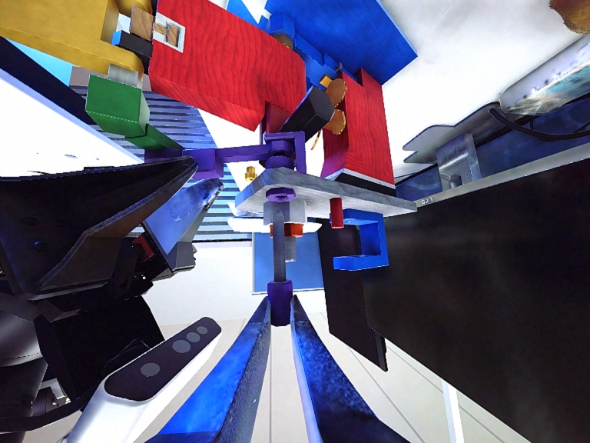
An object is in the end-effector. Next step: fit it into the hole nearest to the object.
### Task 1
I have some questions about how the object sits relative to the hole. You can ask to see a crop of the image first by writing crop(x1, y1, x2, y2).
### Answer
crop(240, 180, 340, 280)
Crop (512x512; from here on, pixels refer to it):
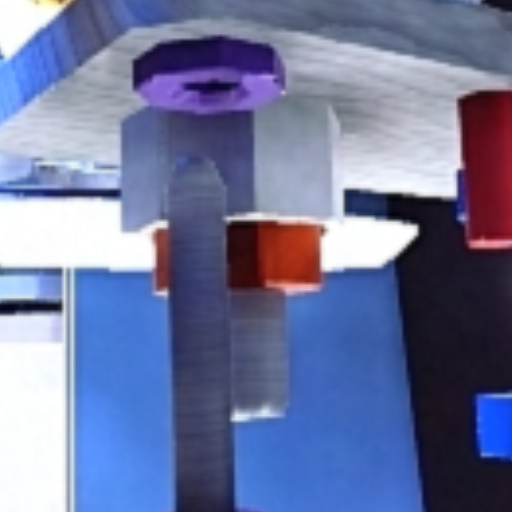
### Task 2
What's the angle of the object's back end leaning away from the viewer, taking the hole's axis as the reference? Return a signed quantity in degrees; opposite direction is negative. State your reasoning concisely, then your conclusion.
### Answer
If it were straight, the object would be seen about 77° from end-on
It's seen about 78° from end-on
Its back end leans 78 - 77 = 1° away from the viewer, so its leading end points toward the viewer
=> 1
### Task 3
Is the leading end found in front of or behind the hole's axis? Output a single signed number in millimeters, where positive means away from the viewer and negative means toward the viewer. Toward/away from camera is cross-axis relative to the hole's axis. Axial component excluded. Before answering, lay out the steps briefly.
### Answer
Leading end at (194, 157), hole at (210, 93)
Gap along the axis ≈ 9.3 mm
Pushed straight in, it lands at (192, 82)
Its miss has a component of 11.0 px toward the viewer
Scale that way ≈ 2.4 px/mm
Offset = 11.0 / 2.4 = 4.6 mm
=> -4.6
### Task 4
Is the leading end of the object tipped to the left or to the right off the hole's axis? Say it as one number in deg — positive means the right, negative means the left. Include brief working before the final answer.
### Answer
Leading end at (194, 157)
30 mm back along its center line: (202, 415)
If it were straight, that would be at (200, 415)
The difference has a component of 2.3 px to the right
At about 8.75 px/mm, that's 2.3 / 8.75 = 0.3 mm
Its back end leans asin(0.3 / 30) = 1° that way, so its leading end points to the left
=> -1
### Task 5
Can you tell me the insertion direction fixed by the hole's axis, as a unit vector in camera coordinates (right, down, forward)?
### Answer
[-0.04, -0.99, 0.16]
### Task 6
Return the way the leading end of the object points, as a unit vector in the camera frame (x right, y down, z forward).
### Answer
[-0.05, -0.99, 0.15]
